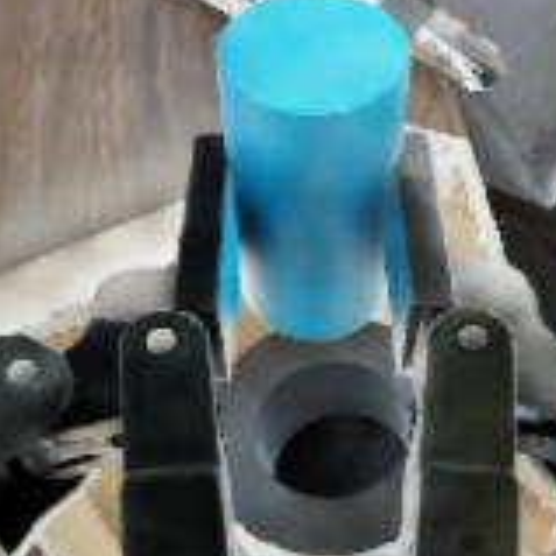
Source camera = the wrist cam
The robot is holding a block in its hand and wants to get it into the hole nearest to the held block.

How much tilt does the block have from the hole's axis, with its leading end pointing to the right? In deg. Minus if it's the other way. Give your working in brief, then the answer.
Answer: Leading end at [314, 280]
50 mm back along its center line: [313, 93]
If it were straight, that would be at [277, 92]
The difference has a component of 35.2 px to the right
At about 6.35 px/mm, that's 35.2 / 6.35 = 5.5 mm
Its tail end leans asin(5.5 / 50) = 6° that way, so its leading end points to the left
Answer: -6
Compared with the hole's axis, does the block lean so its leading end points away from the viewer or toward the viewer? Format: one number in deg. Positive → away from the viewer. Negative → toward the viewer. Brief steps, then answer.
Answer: If it were straight, the block would be seen about 37° from end-on
It's seen about 36° from end-on
Its tail end leans 37 - 36 = 1° toward the viewer, so its leading end points away from the viewer
Answer: 1
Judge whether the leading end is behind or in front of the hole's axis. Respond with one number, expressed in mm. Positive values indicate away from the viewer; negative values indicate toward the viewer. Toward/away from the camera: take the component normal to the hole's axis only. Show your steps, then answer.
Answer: Leading end at [314, 280], hole at [331, 427]
Gap along the axis ≈ 29.5 mm
Pushed straight in, it lands at [330, 356]
Its miss has a component of 69.5 px away from the viewer
Scale that way ≈ 3.88 px/mm
Offset = 69.5 / 3.88 = 17.9 mm
Answer: 17.9
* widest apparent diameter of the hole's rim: 155 px
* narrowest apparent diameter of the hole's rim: 135 px
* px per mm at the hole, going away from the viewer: 4.1
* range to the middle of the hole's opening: 18.6 cm
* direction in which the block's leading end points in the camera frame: [0.00, 0.72, 0.69]
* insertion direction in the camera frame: [0.11, 0.73, 0.68]
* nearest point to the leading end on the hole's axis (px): [314, 358]
